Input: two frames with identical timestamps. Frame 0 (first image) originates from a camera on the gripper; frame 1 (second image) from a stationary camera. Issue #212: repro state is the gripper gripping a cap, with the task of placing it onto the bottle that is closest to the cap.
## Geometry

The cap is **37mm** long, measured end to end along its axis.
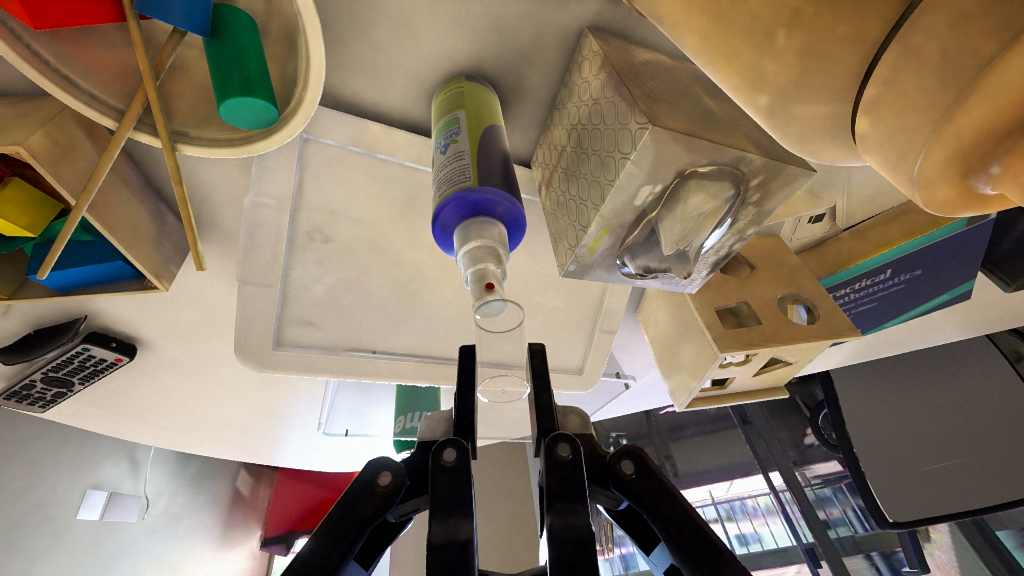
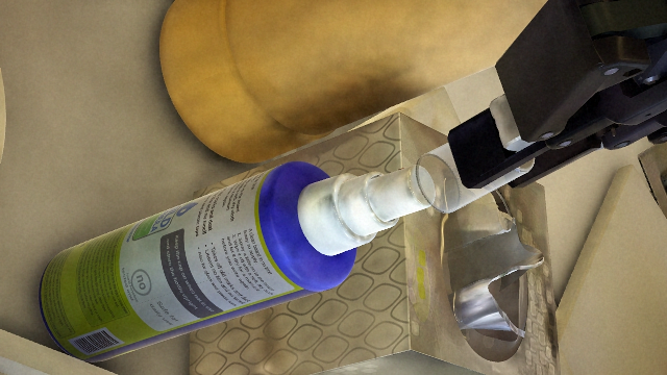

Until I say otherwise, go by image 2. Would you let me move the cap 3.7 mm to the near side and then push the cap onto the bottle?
Not yet. Tilt the cap's tail end 6 degrees toward the bottom of the picture and 3 degrees to the far side, pivoting on its leading end. Then make that move, and slide it straight on.
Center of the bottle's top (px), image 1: [489, 309]
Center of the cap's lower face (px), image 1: [499, 316]
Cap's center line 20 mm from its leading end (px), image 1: [501, 353]
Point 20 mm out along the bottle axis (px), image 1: [494, 348]
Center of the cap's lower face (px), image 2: [437, 183]
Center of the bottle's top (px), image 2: [422, 185]
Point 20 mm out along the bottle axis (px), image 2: [467, 169]
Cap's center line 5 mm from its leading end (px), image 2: [448, 178]
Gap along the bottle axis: 3.9 mm
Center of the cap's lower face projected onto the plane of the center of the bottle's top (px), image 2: [429, 186]
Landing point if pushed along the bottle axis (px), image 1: [498, 309]
